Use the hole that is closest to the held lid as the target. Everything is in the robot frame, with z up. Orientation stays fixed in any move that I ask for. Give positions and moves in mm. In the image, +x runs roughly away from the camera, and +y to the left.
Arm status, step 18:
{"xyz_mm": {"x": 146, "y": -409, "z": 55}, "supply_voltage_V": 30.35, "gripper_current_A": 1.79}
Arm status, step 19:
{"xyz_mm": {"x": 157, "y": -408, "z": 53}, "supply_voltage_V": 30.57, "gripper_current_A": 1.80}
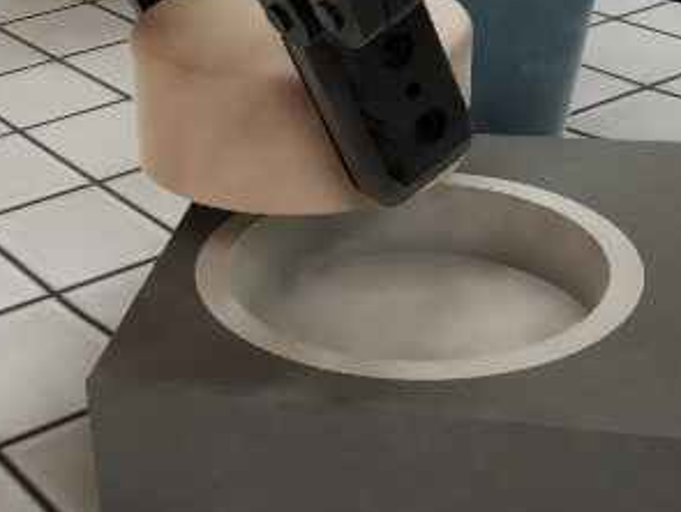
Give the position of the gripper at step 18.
{"x": 146, "y": -409, "z": 55}
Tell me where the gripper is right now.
{"x": 157, "y": -408, "z": 53}
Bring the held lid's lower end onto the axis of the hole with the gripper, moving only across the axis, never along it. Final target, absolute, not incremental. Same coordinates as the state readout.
{"x": 124, "y": -424, "z": 53}
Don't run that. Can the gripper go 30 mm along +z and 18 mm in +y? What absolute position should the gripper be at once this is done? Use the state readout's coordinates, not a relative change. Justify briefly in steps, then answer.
Now at {"x": 157, "y": -408, "z": 53}
Move by {"x": 0, "y": 18, "z": 30}
x: 157 + 0 = 157
y: -408 + 18 = -390
z: 53 + 30 = 83
So: {"x": 157, "y": -390, "z": 83}
